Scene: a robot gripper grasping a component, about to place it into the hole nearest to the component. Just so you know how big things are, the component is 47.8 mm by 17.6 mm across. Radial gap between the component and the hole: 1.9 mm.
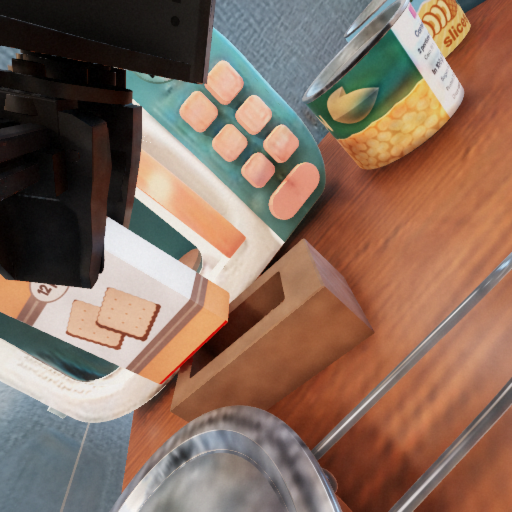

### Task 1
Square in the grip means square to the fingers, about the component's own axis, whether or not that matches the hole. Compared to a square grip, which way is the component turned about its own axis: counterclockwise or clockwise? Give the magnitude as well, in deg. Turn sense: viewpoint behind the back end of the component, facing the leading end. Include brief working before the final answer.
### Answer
Across its leading end, its midline runs from [165, 369] to [230, 306]
Square in the fingers, that would run from [164, 374] to [230, 302]
So it's rolled about 6° clockwise
=> Clockwise, 6 degrees

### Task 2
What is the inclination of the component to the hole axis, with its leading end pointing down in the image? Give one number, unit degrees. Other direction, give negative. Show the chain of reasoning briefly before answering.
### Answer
Leading end at [195, 340]
30 mm back along its center line: [131, 306]
If it were straight, that would be at [136, 299]
The difference has a component of 8.7 px down in the image
At about 2.7 px/mm, that's 8.7 / 2.7 = 3.2 mm
Its back end leans asin(3.2 / 30) = 6° that way, so its leading end points up in the image
=> -6

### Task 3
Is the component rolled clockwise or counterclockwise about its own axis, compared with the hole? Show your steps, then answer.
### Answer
Across its leading end, its midline runs from [165, 369] to [230, 306]
Matched to the hole, that would run from [164, 373] to [230, 303]
So it's rolled about 5° clockwise
=> Clockwise

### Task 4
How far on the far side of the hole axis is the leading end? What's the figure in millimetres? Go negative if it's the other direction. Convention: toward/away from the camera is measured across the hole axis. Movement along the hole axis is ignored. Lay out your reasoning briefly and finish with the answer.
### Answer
Leading end at [195, 340], hole at [234, 324]
Gap along the axis ≈ 4.2 mm
Pushed straight in, it lands at [203, 345]
Its miss has a component of 13.0 px away from the camera
Scale that way ≈ 0.95 px/mm
Offset = 13.0 / 0.95 = 13.7 mm
=> +13.7
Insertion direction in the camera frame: [0.71, 0.62, 0.33]
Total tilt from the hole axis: 6 degrees
